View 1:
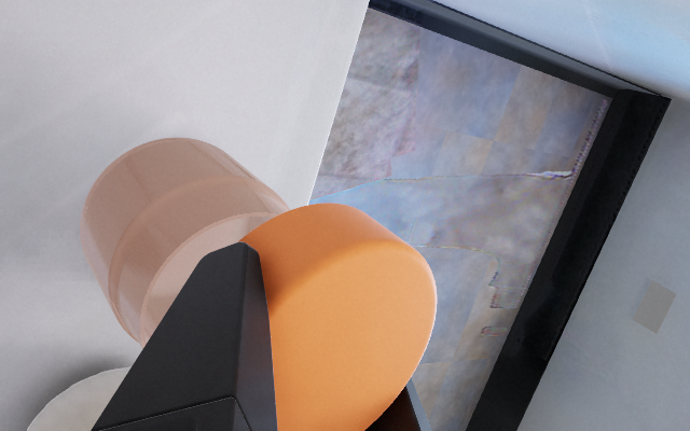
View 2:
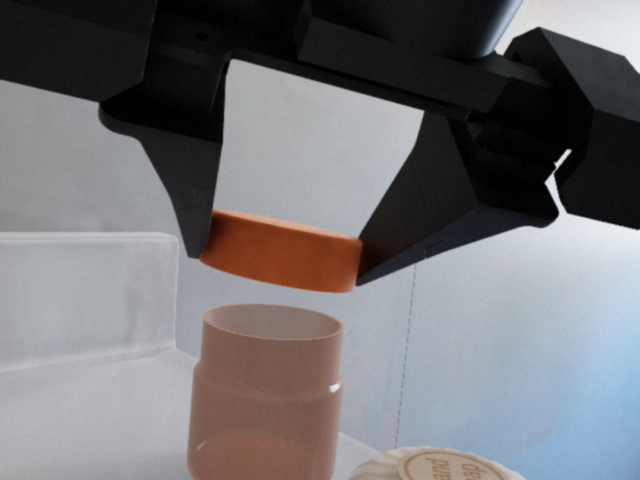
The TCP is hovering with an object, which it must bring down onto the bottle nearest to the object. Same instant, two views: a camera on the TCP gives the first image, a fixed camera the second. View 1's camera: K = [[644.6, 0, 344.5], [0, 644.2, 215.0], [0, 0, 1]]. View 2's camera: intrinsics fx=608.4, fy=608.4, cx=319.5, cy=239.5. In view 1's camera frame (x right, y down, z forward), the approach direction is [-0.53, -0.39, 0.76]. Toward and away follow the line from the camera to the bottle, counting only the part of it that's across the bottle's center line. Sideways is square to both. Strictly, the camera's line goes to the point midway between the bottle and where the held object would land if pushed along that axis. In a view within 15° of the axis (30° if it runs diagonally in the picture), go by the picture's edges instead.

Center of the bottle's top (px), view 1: [241, 305]
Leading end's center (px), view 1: [293, 316]
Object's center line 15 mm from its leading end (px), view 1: [333, 354]
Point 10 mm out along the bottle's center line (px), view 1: [259, 327]
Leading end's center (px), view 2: [277, 273]
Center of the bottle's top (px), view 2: [274, 319]
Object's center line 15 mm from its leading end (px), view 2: [285, 232]
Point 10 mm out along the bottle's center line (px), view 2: [276, 291]
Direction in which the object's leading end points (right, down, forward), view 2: [-0.20, 0.98, 0.06]
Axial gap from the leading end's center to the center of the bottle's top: 0.0151 m
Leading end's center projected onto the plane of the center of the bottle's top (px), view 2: [273, 314]
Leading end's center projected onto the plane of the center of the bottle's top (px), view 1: [264, 284]
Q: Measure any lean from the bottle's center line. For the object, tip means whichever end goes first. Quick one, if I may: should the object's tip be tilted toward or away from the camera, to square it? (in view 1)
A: Away
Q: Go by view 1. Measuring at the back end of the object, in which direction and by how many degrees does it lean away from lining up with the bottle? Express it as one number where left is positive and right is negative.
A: -2°
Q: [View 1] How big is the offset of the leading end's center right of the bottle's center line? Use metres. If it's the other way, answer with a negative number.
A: +0.0073
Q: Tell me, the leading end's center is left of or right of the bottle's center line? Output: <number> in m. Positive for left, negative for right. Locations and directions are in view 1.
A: -0.0073
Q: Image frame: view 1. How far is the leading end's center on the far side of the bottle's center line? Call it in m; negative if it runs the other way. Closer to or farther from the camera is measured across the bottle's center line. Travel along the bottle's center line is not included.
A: -0.0003
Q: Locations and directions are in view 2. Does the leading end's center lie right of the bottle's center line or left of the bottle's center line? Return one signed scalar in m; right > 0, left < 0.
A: -0.0005
